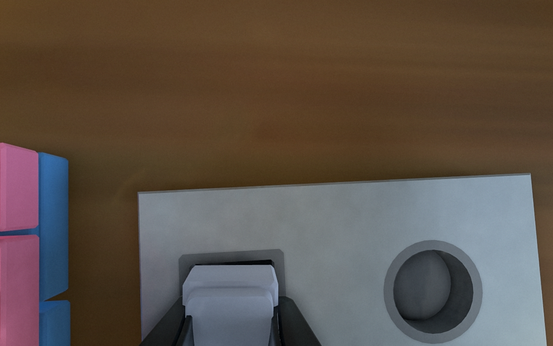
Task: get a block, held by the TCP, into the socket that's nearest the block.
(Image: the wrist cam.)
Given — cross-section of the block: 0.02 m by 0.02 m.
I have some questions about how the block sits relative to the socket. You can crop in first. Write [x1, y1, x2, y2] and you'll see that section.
[160, 196, 310, 346]
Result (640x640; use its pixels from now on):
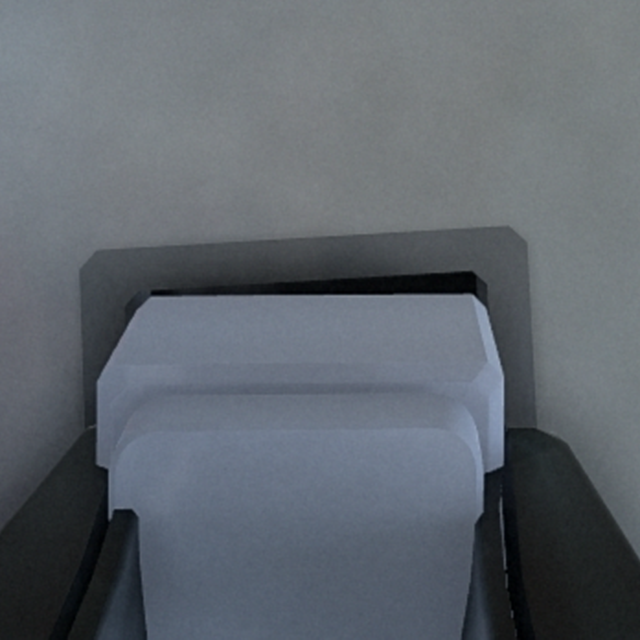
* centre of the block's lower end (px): [311, 467]
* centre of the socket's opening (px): [314, 465]
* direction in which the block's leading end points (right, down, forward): [-0.07, -0.01, 1.00]
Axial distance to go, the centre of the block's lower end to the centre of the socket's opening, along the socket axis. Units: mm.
Can't tell exactly when looking along the axis: probably 0 to 6 mm. A look from the side would help.
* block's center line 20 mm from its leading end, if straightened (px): [297, 566]
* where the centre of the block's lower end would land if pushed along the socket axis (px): [312, 460]
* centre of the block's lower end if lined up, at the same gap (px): [313, 472]
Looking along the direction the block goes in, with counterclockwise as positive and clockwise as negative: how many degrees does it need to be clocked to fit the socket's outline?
3°
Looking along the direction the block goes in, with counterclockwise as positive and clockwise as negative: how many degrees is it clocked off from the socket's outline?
-3°
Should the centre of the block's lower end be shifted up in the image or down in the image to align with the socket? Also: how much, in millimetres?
down, 0.3 mm
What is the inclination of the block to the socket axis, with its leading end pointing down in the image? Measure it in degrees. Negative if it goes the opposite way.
-5
